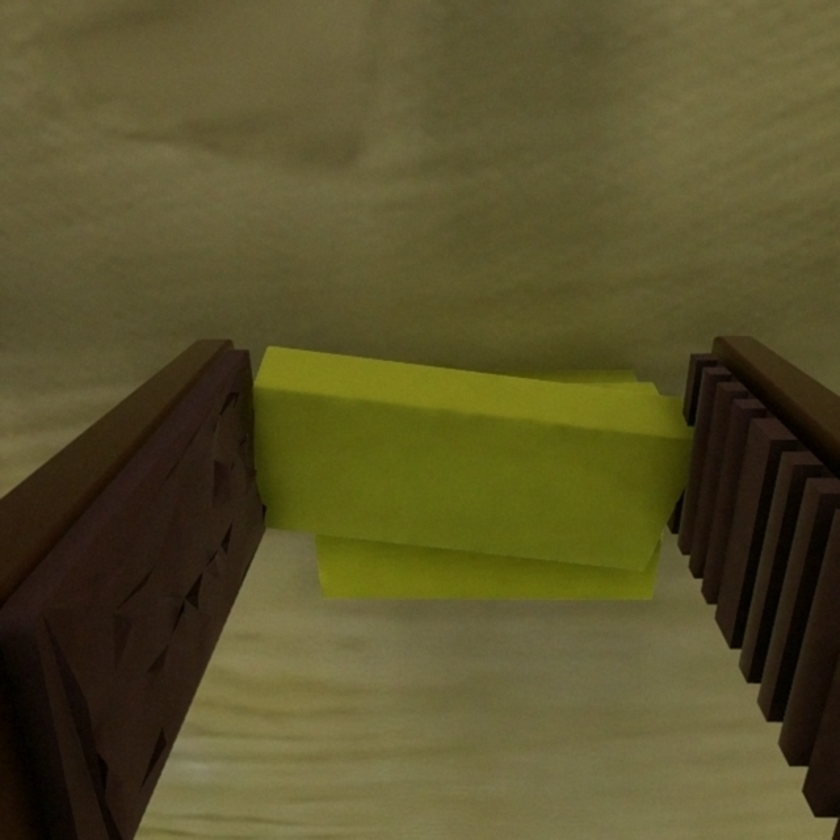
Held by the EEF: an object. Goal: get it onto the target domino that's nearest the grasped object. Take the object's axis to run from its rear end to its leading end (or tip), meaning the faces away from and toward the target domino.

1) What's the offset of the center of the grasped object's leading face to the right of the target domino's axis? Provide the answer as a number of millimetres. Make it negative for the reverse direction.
-1.9
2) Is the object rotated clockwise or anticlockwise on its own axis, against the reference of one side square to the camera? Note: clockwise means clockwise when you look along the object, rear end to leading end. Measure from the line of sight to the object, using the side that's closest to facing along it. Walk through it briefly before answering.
Across its leading end, its midline runs from (267, 418) to (658, 466)
Square to the camera, that would run from (271, 447) to (667, 438)
So it's rolled about 11° clockwise
So: Clockwise
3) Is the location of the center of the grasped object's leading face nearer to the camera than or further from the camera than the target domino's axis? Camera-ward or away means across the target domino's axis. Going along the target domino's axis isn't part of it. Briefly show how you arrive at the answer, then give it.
Leading end at (466, 442), target domino at (486, 542)
Gap along the axis ≈ 3.6 mm
Pushed straight on, it lands at (465, 427)
Its miss has a component of 116.1 px nearer to the camera
Scale that way ≈ 6.61 px/mm
Offset = 116.1 / 6.61 = 17.6 mm
So: Nearer
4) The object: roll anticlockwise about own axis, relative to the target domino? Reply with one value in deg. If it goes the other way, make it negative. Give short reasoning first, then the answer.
Across its leading end, its midline runs from (267, 418) to (658, 466)
Matched to the target domino, that would run from (270, 444) to (667, 441)
So it's rolled about 10° clockwise
So: -10
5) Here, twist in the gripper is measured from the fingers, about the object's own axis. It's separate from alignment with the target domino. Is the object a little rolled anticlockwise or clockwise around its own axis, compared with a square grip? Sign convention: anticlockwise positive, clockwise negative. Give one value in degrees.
-9
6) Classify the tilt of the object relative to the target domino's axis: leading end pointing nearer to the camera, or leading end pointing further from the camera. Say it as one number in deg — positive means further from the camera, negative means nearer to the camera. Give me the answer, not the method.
-9
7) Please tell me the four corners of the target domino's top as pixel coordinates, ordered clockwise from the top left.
(303, 478), (675, 476), (653, 602), (320, 600)
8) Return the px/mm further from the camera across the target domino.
6.0
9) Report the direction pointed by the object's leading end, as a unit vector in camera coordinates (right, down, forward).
[0.03, -0.62, 0.78]
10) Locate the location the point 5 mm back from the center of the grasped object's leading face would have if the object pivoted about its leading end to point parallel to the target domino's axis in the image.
(466, 467)
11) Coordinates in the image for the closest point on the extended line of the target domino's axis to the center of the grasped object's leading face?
(487, 561)
